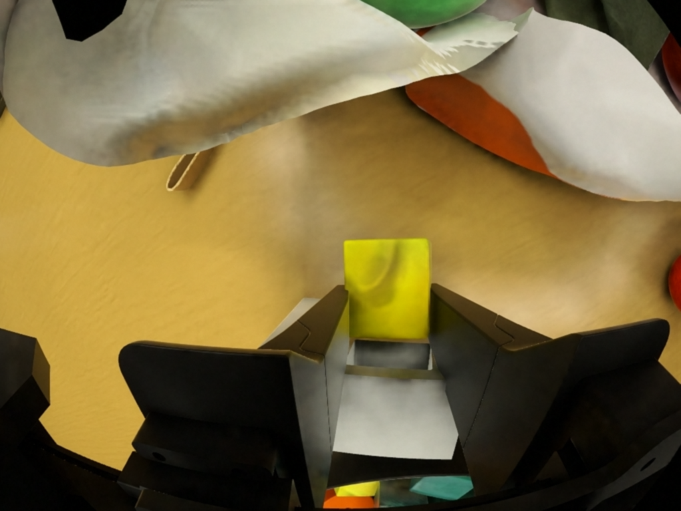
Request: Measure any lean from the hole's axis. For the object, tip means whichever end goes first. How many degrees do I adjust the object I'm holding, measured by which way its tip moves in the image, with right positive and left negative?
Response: -3°
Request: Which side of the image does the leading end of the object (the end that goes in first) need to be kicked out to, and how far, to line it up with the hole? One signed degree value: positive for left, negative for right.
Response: 3°
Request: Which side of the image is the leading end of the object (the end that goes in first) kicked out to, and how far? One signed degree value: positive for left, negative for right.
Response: -3°
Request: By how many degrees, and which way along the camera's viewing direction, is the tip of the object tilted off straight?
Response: 11° toward the camera
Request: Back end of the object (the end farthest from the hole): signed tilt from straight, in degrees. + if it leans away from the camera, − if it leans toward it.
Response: 11°
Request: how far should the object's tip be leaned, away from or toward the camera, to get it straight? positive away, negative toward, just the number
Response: +11°
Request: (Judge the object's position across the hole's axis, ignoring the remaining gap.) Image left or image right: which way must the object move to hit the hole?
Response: Image right
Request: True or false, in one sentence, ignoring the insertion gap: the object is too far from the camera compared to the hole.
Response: True, it is too far from the camera.
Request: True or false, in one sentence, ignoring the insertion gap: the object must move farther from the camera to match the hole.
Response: False, it must not move farther from the camera.
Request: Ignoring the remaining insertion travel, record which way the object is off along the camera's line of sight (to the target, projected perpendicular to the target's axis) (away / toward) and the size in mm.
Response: Away, 4.0 mm
